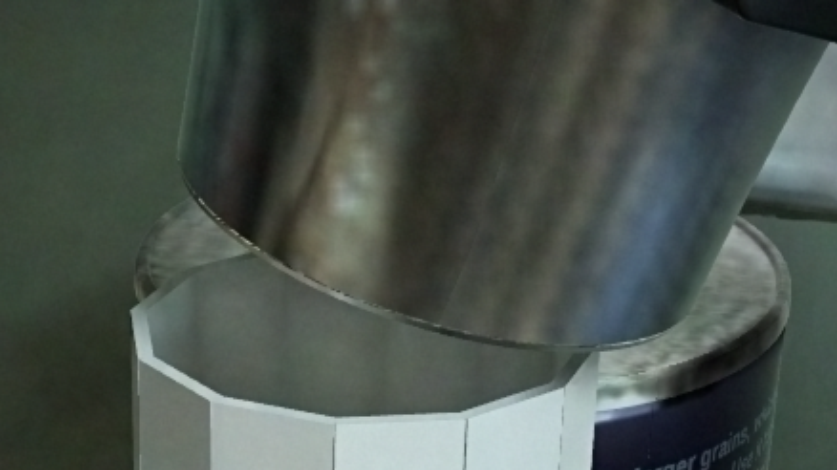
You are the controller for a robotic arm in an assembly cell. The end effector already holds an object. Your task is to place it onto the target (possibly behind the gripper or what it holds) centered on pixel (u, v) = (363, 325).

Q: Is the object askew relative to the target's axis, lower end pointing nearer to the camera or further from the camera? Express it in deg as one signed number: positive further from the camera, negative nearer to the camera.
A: 3
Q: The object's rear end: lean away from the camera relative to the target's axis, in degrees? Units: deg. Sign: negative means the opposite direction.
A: -3
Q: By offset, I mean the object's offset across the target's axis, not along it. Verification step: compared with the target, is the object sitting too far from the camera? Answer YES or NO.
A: YES
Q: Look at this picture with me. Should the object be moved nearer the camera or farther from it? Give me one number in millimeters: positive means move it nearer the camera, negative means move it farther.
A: +0.7 mm
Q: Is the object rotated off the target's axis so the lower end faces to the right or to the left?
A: Left
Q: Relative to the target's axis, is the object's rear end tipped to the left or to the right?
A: Right
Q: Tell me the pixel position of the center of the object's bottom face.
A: (437, 217)
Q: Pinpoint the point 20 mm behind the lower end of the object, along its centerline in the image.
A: (502, 10)
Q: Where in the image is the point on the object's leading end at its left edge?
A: (173, 147)
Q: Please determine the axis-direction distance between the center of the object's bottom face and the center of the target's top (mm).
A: 10.4 mm
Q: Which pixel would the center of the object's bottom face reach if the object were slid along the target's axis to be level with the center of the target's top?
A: (432, 324)
